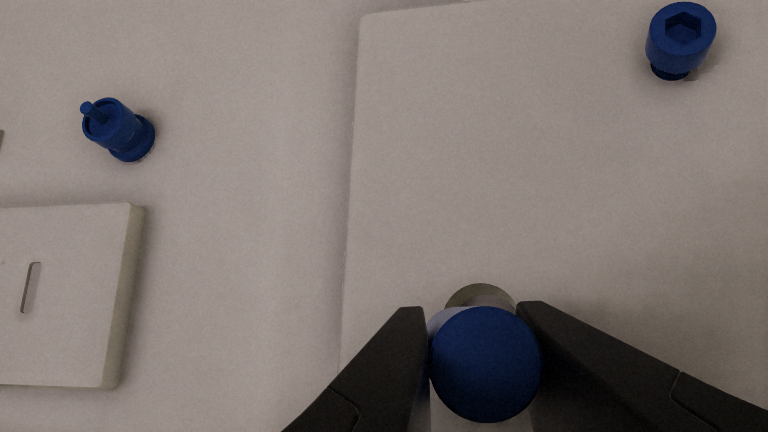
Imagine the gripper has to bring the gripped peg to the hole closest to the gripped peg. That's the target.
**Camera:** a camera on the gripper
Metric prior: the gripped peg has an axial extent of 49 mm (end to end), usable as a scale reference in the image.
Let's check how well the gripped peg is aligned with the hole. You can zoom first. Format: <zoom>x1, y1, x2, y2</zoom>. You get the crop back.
<zoom>290, 172, 550, 432</zoom>
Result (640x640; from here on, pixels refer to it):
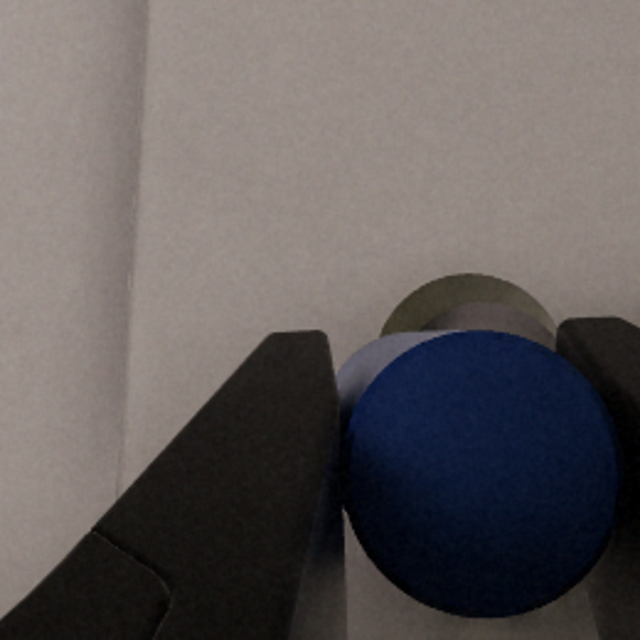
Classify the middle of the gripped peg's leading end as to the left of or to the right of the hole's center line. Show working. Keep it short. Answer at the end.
Bottom at (413, 425), hole at (469, 368)
Gap along the axis ≈ 2.4 mm
Pushed straight in, it lands at (417, 428)
Its miss has a component of 53.9 px left
Scale that way ≈ 11.38 px/mm
Offset = 53.9 / 11.38 = 4.7 mm
Answer: left
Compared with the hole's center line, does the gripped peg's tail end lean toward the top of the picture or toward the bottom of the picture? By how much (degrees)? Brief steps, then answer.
Bottom at (413, 425)
30 mm back along its center line: (449, 449)
If it were straight, that would be at (354, 375)
The difference has a component of 74.3 px toward the bottom of the picture
At about 14.74 px/mm, that's 74.3 / 14.74 = 5.0 mm
Its tail end leans asin(5.0 / 30) = 10° that way, so its bottom points toward the top of the picture
Answer: 10° down
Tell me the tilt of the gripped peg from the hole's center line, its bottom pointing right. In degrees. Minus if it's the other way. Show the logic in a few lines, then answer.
Bottom at (413, 425)
30 mm back along its center line: (449, 449)
If it were straight, that would be at (354, 375)
The difference has a component of 90.3 px right
At about 14.52 px/mm, that's 90.3 / 14.52 = 6.2 mm
Its tail end leans asin(6.2 / 30) = 12° that way, so its bottom points left
Answer: -12
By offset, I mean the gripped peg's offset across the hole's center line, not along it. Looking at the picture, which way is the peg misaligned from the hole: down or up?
Down
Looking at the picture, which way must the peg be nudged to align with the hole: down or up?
Up
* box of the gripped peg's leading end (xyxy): [321, 331, 506, 519]
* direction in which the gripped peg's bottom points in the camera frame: [0.03, 0.14, 0.99]
